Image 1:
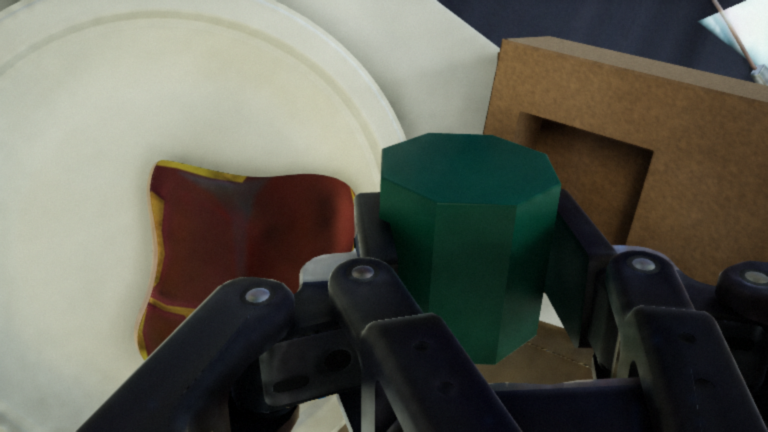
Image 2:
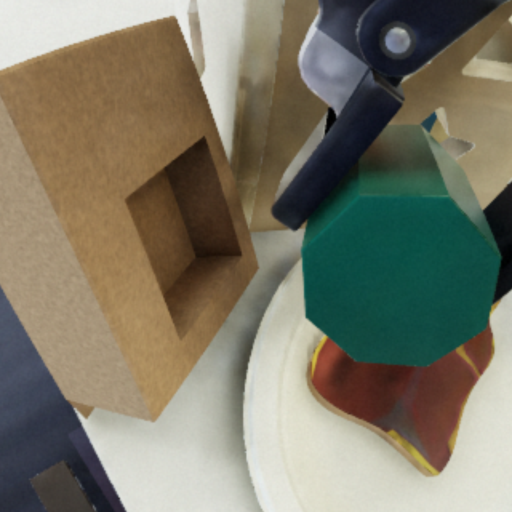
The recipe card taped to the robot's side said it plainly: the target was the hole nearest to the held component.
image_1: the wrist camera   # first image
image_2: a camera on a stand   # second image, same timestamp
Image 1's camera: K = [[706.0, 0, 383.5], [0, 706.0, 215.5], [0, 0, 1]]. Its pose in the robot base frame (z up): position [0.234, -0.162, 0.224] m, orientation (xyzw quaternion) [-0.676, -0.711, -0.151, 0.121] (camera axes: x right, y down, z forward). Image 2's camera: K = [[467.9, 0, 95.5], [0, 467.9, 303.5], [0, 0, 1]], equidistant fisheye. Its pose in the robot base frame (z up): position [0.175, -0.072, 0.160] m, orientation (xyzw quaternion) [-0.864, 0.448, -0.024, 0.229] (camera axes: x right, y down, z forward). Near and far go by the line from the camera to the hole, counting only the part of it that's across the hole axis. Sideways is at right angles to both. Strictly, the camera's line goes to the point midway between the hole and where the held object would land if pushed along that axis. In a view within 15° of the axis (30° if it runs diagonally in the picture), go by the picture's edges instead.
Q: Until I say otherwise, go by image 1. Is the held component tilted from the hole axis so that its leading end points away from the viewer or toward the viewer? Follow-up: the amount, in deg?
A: 11° toward
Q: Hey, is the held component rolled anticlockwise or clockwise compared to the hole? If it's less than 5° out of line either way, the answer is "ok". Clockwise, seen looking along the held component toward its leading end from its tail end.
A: ok
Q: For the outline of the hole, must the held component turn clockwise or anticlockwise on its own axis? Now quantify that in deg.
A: 1° clockwise
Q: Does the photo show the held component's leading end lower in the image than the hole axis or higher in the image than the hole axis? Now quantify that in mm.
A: 1.8 mm higher
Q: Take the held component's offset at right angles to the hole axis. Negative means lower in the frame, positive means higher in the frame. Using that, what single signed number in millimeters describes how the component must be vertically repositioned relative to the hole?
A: -1.8 mm
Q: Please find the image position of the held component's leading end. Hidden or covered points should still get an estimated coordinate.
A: (509, 218)
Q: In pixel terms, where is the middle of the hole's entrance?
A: (565, 199)
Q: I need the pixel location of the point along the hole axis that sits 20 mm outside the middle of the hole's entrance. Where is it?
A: (533, 215)
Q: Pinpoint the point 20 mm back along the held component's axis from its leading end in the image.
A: (457, 245)
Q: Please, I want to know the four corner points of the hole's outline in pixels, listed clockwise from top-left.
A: (519, 110), (654, 150), (611, 291), (490, 240)
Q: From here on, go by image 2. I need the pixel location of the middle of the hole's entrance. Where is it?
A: (194, 232)
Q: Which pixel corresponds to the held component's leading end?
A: (313, 234)
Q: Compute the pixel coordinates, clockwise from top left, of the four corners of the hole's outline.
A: (124, 199), (204, 135), (242, 256), (180, 342)
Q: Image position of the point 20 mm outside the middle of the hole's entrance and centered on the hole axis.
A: (265, 229)
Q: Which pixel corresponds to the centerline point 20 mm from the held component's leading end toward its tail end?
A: (400, 236)
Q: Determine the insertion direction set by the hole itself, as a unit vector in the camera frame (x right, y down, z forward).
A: [-0.72, -0.04, 0.69]
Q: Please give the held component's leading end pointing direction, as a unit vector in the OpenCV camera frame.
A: [-0.84, -0.05, 0.54]
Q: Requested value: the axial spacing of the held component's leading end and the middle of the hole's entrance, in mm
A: 32.5
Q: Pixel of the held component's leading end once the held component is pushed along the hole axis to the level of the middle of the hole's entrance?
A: (192, 238)
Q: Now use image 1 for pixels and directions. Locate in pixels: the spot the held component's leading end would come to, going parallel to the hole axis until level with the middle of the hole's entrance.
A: (563, 193)
